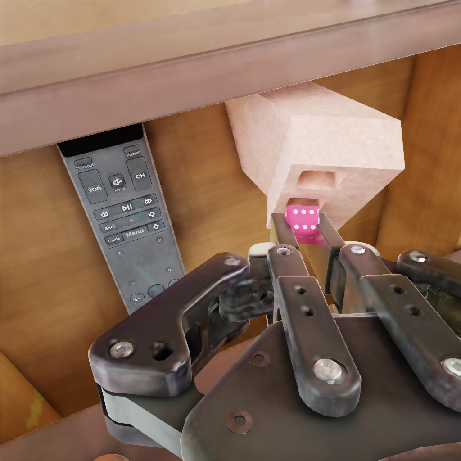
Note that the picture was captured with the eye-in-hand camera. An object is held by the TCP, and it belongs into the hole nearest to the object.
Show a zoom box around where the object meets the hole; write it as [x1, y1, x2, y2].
[250, 170, 350, 270]
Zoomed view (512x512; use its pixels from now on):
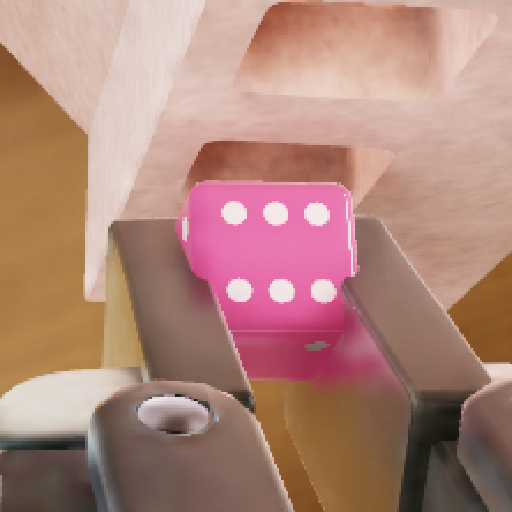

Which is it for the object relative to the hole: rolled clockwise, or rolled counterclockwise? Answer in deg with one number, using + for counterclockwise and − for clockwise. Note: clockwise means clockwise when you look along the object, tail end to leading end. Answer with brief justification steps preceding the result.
Across its leading end, its midline runs from [176, 207] to [332, 209]
Matched to the hole, that would run from [175, 208] to [333, 209]
So it's rolled about 1° clockwise
=> -1

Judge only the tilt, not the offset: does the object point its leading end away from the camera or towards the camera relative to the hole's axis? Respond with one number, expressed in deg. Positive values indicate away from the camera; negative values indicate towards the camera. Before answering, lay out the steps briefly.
If it were straight, the object would be seen about 70° from end-on
It's seen about 67° from end-on
Its tail end leans 70 - 67 = 3° towards the camera, so its leading end points away from the camera
=> 3

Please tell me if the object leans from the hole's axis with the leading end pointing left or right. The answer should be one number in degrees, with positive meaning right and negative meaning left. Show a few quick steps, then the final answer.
Leading end at [254, 208]
10 mm back along its center line: [262, 314]
If it were straight, that would be at [254, 316]
The difference has a component of 8.0 px right
At about 11.74 px/mm, that's 8.0 / 11.74 = 0.7 mm
Its tail end leans asin(0.7 / 10) = 4° that way, so its leading end points left
=> -4

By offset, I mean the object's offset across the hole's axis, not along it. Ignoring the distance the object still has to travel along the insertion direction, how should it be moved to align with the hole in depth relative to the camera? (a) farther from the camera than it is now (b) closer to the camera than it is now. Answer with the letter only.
a

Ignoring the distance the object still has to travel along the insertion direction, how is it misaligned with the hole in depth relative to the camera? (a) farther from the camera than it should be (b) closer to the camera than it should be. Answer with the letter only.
b

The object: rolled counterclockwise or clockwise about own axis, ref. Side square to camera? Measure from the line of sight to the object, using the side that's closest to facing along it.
Clockwise
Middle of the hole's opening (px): [281, 178]
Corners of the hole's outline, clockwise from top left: [204, 138], [400, 149], [350, 214], [173, 204]
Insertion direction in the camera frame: [0.05, -0.96, 0.28]

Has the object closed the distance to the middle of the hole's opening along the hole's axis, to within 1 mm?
No
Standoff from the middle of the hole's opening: 5.8 mm
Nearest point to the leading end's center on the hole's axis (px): [281, 237]
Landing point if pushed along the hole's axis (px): [254, 147]
